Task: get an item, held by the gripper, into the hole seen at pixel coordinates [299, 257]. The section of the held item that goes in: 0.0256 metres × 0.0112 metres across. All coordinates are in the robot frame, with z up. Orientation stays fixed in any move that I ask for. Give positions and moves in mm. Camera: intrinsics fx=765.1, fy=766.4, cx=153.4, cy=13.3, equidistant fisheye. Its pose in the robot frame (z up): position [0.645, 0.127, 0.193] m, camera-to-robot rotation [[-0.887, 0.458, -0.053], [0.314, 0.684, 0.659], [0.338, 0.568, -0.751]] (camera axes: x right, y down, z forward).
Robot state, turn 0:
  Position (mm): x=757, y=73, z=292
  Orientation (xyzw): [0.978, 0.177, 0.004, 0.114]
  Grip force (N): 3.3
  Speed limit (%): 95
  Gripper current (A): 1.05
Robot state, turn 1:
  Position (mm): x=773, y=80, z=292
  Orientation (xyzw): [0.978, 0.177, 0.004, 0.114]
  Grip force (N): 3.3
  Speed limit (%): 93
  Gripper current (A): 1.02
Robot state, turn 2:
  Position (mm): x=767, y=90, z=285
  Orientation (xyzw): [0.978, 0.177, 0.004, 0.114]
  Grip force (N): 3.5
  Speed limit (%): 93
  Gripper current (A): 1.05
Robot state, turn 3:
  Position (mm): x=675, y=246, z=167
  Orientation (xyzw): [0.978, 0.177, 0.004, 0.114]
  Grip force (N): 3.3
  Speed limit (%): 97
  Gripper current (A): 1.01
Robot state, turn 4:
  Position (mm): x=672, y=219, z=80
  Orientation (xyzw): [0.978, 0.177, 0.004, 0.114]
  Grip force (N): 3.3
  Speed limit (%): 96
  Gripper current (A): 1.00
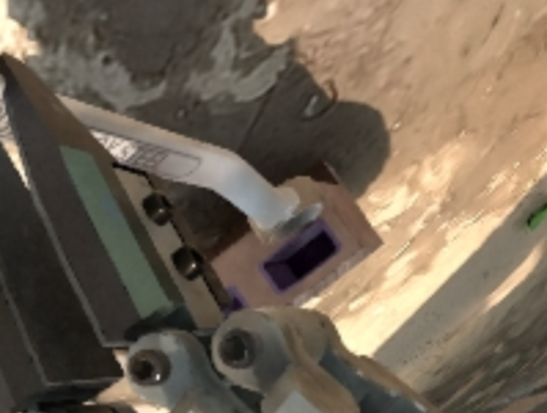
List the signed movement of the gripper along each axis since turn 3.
x=-3, y=-27, z=-87
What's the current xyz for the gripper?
x=672, y=219, z=80
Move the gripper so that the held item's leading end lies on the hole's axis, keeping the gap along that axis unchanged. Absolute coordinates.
x=686, y=228, z=89
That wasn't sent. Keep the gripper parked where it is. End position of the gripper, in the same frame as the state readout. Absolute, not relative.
x=672, y=219, z=80
